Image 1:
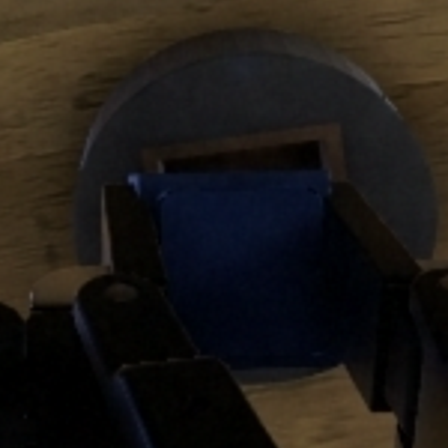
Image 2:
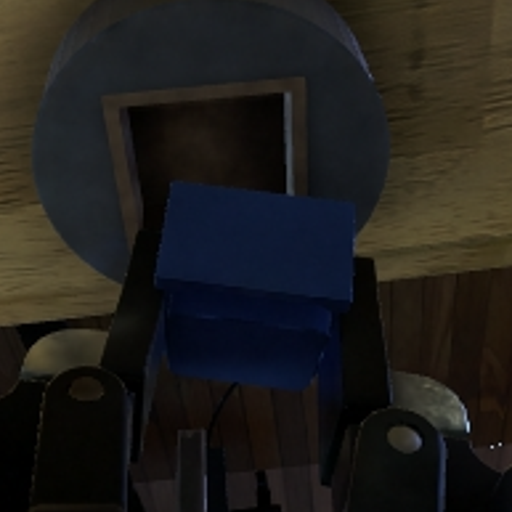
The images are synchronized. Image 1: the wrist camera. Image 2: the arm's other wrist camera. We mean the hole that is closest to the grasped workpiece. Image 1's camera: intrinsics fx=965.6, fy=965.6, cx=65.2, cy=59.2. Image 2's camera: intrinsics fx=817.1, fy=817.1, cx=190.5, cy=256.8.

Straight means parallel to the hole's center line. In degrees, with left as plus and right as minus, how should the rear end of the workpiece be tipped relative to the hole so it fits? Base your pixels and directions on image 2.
-11°
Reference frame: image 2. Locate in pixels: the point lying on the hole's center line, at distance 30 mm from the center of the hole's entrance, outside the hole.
(216, 265)
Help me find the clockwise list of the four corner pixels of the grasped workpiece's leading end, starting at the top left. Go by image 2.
(171, 179), (356, 202), (325, 289), (171, 269)
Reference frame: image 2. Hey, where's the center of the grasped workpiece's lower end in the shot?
(255, 239)
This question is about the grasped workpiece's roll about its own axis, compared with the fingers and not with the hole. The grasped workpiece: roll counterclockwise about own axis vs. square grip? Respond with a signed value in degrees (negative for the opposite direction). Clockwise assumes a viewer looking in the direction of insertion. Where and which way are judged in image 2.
1
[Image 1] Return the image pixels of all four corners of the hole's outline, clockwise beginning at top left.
(157, 161), (326, 138), (345, 292), (181, 310)
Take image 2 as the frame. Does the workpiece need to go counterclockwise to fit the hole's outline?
Yes
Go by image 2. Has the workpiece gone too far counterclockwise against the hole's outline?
No
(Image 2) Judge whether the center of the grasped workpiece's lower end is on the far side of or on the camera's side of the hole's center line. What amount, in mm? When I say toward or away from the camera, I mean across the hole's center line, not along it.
3.4 mm to the far side
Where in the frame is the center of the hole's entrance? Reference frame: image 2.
(210, 172)
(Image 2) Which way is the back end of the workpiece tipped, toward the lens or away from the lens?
Away from the lens
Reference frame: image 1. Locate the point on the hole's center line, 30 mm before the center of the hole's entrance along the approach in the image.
(266, 300)
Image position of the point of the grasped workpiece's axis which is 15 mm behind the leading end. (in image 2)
(247, 310)
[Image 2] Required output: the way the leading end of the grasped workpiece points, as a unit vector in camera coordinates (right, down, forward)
[0.13, -0.86, 0.50]
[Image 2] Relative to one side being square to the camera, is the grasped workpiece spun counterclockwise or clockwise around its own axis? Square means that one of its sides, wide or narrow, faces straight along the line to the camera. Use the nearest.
clockwise
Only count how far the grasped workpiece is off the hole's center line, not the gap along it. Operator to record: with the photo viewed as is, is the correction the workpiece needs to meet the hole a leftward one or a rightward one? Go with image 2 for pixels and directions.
Leftward
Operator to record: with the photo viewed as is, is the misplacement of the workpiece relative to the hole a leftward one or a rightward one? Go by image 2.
Rightward
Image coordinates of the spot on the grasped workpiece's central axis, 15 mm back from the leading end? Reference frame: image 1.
(233, 267)
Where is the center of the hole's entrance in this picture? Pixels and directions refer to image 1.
(251, 227)
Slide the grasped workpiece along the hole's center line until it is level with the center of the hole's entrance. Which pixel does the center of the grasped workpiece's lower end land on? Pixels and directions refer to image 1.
(212, 216)
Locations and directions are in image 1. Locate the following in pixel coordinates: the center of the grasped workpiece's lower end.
(217, 259)
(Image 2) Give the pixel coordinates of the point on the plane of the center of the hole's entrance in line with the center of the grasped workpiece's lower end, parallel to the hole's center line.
(248, 183)
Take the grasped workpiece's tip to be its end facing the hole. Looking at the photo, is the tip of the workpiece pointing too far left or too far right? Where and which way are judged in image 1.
It's pointing too far left.
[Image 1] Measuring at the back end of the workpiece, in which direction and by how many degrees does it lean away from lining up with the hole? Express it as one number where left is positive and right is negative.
-10°
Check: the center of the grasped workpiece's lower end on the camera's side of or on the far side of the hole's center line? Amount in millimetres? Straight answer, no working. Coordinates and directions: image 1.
3.4 mm to the camera's side
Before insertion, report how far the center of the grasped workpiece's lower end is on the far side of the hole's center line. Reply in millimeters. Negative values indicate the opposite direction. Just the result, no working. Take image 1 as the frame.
-3.4
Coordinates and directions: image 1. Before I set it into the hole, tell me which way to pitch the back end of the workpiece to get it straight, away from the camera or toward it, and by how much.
Away from the camera by 20°
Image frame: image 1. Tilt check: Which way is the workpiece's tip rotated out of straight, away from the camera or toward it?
The tip is rotated 20° away from the camera.
